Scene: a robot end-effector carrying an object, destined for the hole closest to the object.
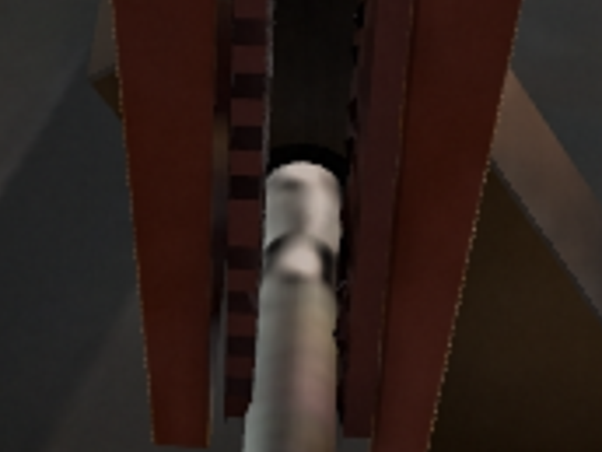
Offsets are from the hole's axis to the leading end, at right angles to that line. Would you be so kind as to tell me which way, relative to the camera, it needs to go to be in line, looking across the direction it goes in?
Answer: Away from the camera

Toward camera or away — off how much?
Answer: 4.2 mm toward the camera.

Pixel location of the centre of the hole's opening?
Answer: [300, 191]

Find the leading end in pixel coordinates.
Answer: [302, 191]

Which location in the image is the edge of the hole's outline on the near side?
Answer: [302, 142]

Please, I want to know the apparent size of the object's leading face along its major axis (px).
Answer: 80 px

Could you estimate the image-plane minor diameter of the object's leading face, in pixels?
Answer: 61 px

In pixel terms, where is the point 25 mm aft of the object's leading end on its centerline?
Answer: [290, 415]

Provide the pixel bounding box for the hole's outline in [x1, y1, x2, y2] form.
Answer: [240, 143, 361, 237]

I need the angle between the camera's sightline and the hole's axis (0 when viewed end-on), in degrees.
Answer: 39 degrees

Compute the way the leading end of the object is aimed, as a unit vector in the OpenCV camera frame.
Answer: [0.10, -0.68, 0.72]

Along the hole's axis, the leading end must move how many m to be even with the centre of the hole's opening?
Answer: 0.0052 m

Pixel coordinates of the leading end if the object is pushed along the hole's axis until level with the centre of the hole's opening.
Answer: [304, 150]

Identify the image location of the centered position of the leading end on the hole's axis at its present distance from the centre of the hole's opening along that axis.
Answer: [298, 232]
